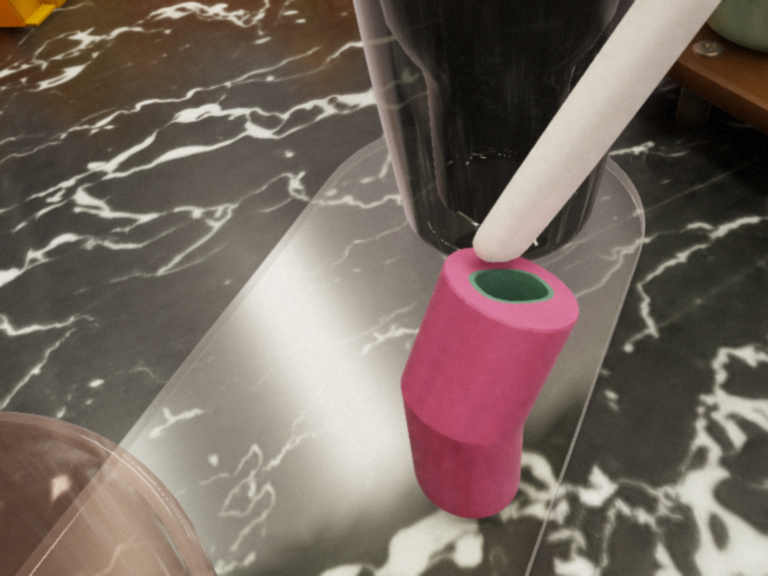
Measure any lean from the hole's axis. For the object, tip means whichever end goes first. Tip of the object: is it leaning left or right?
Left.

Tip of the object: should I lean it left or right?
Right.

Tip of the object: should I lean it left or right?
Right.

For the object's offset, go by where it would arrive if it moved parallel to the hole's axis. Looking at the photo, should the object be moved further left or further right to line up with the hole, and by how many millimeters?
Further right, 6.4 mm

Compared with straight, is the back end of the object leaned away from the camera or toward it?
Toward the camera

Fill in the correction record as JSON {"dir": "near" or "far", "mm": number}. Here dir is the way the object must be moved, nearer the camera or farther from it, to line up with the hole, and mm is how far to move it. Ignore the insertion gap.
{"dir": "near", "mm": 3.9}

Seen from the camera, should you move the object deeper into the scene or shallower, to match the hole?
Shallower

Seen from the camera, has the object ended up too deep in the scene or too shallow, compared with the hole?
Too deep
